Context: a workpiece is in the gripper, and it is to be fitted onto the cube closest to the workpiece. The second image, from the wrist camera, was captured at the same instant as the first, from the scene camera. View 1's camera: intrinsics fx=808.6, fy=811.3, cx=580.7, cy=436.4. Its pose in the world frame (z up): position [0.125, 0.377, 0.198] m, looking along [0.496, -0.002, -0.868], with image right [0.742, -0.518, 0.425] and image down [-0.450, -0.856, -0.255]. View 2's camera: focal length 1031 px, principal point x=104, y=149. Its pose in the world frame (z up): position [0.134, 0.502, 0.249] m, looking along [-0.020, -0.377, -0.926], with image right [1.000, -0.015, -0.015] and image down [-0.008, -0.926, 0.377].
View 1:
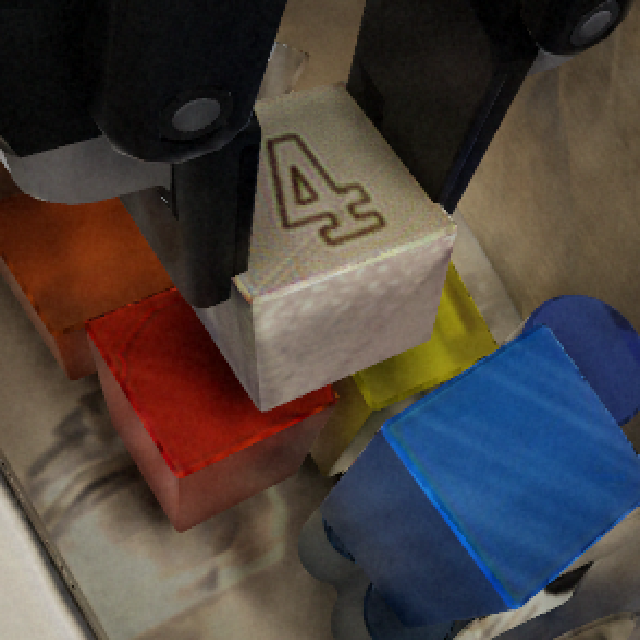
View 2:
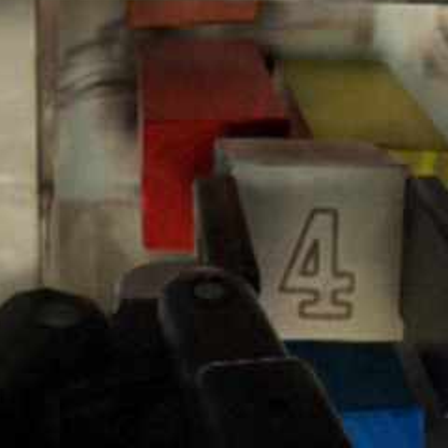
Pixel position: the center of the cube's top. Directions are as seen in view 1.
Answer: x=218, y=362
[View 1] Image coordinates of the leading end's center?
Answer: x=303, y=305
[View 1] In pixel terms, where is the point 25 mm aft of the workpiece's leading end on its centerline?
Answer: x=302, y=192
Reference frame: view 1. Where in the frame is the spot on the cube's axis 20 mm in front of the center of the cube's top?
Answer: x=223, y=314
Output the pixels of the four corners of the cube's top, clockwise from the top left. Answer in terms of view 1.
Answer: x=79, y=319, x=256, y=255, x=343, y=400, x=176, y=480
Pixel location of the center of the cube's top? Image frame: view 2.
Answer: x=215, y=187
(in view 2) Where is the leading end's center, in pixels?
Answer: x=290, y=216
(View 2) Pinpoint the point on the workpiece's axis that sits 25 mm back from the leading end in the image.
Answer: x=314, y=248
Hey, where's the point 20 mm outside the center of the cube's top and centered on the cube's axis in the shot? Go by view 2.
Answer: x=224, y=233
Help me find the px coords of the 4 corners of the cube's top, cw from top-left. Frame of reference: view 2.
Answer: x=142, y=120, x=292, y=118, x=284, y=251, x=142, y=252
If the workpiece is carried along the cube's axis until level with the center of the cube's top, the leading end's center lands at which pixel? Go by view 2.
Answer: x=280, y=189
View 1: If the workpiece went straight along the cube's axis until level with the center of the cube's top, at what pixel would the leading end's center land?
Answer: x=293, y=333
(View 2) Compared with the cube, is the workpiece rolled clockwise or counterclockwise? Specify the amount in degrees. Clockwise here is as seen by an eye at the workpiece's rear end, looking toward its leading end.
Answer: clockwise, 2°
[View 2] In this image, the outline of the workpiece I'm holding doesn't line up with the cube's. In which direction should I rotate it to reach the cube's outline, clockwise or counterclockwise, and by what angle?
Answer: Counterclockwise, 2°.
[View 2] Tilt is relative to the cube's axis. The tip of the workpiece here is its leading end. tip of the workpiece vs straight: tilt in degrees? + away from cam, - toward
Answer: +13°
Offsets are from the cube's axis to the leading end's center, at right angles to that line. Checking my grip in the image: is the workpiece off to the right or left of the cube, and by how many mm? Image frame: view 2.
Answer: Right, 12 mm
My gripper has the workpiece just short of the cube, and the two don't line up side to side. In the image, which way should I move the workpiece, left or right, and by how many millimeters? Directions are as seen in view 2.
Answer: Left, 12 mm
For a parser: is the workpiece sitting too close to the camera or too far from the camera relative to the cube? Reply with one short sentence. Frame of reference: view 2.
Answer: It is too far from the camera.
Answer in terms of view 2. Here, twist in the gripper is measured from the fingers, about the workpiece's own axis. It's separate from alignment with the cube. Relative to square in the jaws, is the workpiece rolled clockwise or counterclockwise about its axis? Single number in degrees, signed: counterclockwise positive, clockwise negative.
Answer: -1
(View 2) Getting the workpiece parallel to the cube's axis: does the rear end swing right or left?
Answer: left
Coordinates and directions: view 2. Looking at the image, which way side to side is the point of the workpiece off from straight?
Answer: Left
